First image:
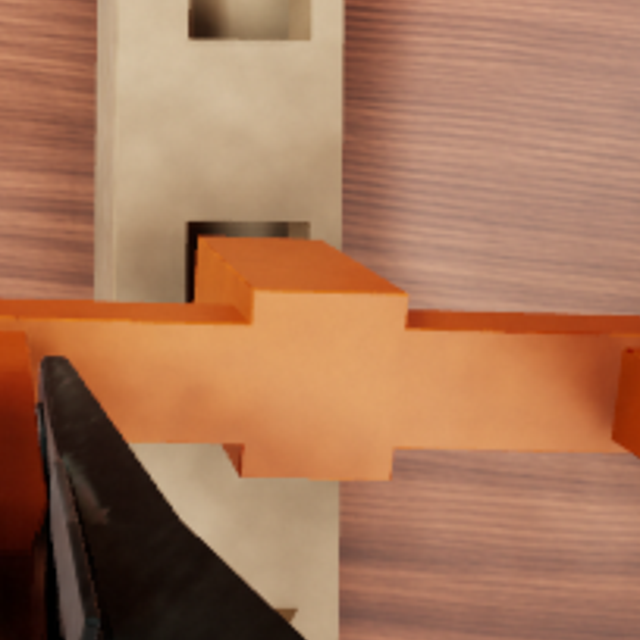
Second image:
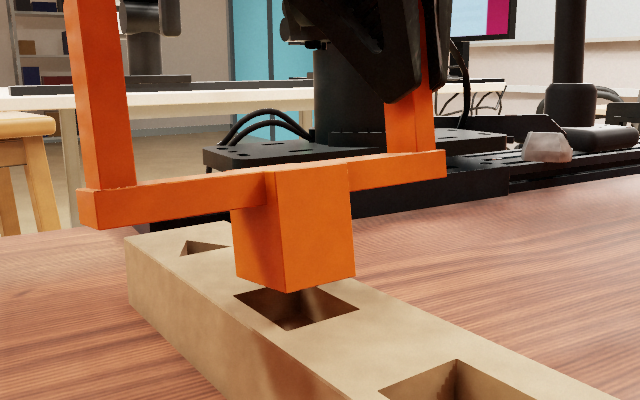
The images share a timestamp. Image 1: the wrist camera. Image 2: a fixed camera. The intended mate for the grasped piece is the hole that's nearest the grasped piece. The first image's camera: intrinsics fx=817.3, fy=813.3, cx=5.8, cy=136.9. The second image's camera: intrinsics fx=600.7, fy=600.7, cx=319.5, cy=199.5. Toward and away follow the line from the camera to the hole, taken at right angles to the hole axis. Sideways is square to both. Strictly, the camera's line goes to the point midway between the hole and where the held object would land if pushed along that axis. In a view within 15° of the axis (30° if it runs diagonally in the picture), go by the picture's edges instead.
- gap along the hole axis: 6.8 mm
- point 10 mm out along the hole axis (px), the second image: [293, 267]
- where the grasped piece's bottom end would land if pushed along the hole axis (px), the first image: [242, 306]
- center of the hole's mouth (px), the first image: [247, 299]
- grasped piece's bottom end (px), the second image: [294, 276]

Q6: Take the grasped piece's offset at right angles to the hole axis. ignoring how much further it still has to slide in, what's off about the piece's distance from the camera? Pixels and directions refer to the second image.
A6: it's too far

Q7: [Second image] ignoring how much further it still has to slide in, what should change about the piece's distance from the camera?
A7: make it closer
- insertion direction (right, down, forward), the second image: [0.01, 0.98, 0.22]

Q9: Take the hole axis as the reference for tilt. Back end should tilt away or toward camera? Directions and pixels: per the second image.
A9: toward

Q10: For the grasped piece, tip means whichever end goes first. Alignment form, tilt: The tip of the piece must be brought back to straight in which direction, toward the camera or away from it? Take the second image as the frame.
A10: The tip must be brought back 7° away from the camera.
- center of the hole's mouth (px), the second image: [294, 302]
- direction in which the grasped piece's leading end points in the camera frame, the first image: [-0.02, -0.12, 0.99]
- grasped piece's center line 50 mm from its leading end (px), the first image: [390, 458]
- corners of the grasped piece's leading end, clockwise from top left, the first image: [197, 235], [322, 239], [309, 390], [187, 387]
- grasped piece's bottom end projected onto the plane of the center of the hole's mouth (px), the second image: [294, 299]
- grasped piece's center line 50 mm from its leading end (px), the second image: [277, 93]

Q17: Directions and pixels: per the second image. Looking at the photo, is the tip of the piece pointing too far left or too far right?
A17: It's pointing too far right.

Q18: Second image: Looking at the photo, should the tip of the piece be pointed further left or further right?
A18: It should be pointed further left.
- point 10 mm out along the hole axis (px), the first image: [265, 310]
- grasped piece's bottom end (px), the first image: [254, 314]
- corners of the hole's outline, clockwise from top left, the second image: [232, 295], [300, 278], [360, 309], [286, 331]
